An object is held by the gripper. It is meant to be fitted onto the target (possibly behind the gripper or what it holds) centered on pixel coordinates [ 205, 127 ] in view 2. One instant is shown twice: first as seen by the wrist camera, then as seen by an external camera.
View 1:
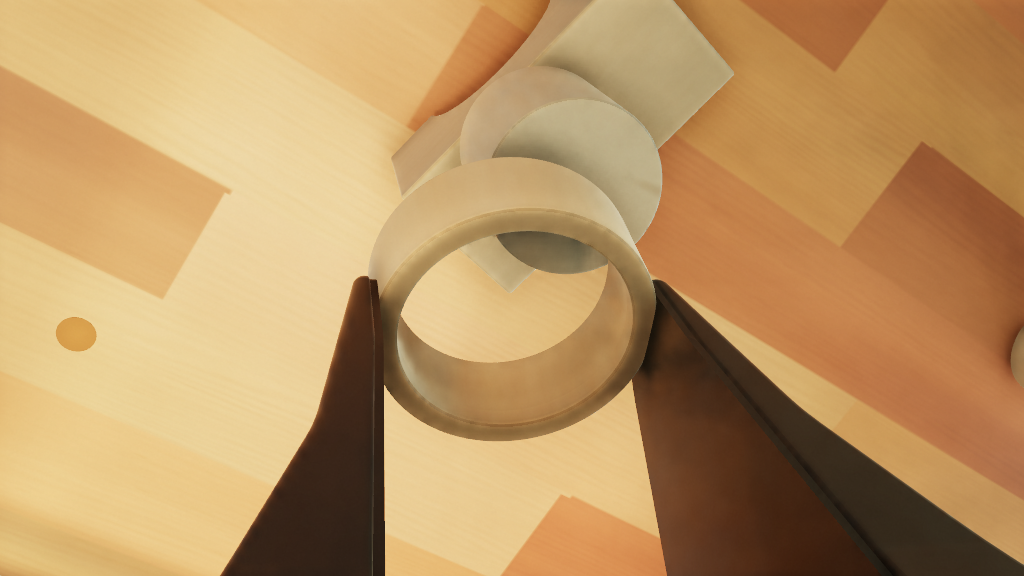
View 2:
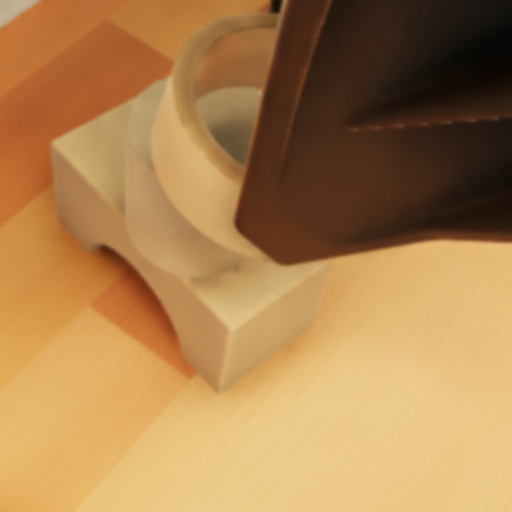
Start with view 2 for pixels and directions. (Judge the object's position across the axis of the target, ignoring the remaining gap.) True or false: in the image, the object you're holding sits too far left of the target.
False

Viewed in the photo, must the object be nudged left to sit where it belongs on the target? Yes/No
Yes

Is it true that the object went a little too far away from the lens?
No

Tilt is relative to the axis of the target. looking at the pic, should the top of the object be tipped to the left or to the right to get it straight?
left
